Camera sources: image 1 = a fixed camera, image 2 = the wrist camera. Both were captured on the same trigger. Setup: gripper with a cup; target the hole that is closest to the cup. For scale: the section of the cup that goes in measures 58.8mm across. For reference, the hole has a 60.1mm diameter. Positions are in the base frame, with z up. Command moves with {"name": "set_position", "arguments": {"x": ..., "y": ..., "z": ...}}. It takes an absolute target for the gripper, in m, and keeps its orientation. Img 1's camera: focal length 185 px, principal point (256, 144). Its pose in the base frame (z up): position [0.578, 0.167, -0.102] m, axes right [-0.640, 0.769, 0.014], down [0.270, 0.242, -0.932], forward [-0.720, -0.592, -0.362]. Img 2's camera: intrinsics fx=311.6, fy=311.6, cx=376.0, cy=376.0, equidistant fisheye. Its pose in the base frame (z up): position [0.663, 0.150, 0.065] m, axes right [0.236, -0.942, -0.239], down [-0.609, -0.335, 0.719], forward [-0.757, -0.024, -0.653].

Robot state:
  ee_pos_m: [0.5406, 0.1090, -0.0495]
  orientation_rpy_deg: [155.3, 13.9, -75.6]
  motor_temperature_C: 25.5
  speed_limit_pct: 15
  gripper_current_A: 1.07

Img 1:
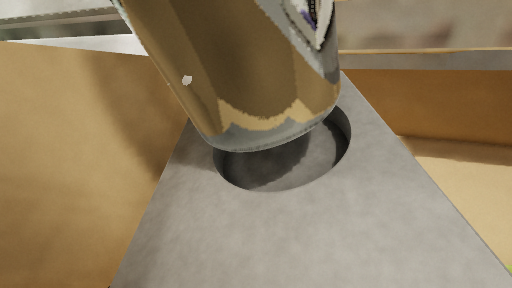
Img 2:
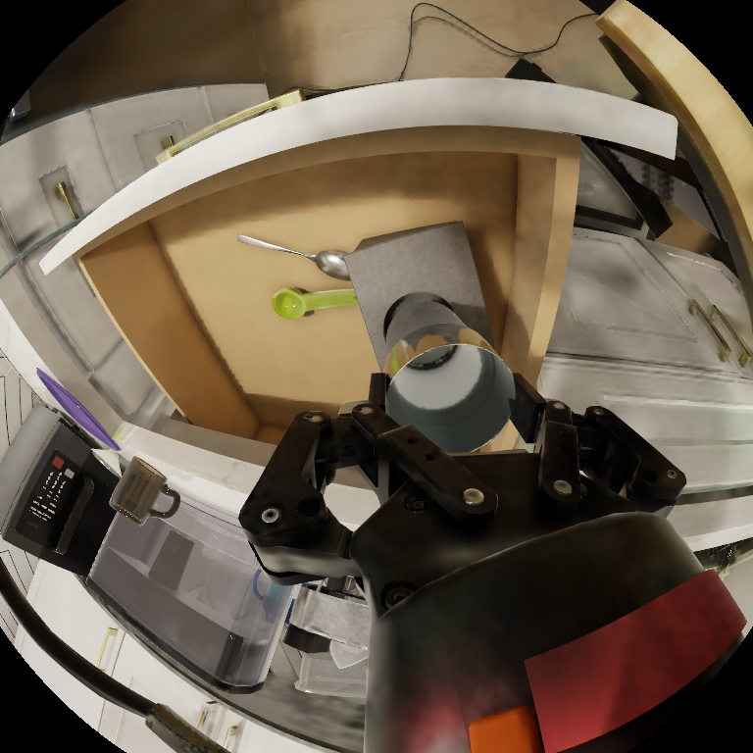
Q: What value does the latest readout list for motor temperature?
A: 25.5 C
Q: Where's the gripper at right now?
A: [0.5406, 0.1090, -0.0495]
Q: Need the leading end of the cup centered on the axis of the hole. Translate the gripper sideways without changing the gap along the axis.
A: {"name": "set_position", "arguments": {"x": 0.5428, "y": 0.1120, "z": -0.0507}}
